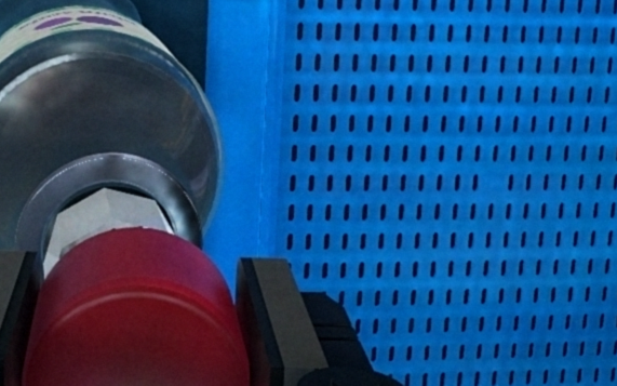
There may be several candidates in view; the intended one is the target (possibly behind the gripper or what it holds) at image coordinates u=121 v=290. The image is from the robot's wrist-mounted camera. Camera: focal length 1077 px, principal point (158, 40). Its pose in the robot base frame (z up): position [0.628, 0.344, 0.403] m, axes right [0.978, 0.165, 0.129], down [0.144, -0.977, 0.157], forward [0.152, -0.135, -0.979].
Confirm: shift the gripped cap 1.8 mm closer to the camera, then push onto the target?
No. That move goes the wrong way. Swing the gripped cap's rear end 5.4° right, pivoting on its leading end. Shift the gripped cap 1.8 mm farther from the camera. Then push it straight on.
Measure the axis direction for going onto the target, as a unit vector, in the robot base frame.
[0.00, 0.00, -1.00]
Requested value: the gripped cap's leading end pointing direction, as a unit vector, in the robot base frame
[0.09, 0.02, -1.00]
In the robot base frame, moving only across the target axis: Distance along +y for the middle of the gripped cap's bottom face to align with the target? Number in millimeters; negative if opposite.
-2.0
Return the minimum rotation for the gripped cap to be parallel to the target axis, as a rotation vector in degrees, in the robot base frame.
[-1, 5, 0]
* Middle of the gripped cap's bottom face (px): (134, 324)
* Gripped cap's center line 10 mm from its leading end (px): (135, 354)
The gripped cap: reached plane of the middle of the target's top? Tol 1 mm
No
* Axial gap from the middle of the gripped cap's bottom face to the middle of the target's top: 17.5 mm
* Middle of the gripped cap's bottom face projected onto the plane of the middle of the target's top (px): (123, 279)
